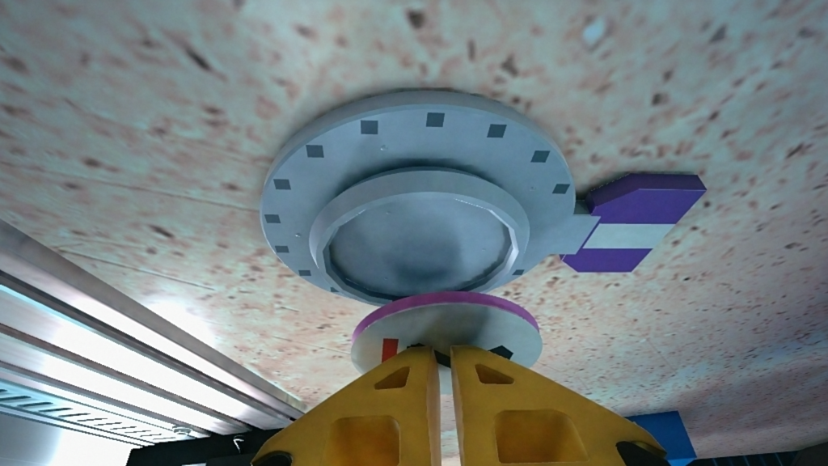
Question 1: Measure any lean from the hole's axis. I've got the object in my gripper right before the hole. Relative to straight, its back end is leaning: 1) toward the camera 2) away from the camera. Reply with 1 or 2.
1
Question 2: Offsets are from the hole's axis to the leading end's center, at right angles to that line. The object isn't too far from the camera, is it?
Yes, it is.
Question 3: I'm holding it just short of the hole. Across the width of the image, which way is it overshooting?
To the right.
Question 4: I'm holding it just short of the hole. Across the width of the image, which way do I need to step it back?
To the left.
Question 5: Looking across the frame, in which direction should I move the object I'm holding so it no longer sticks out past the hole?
To the left.
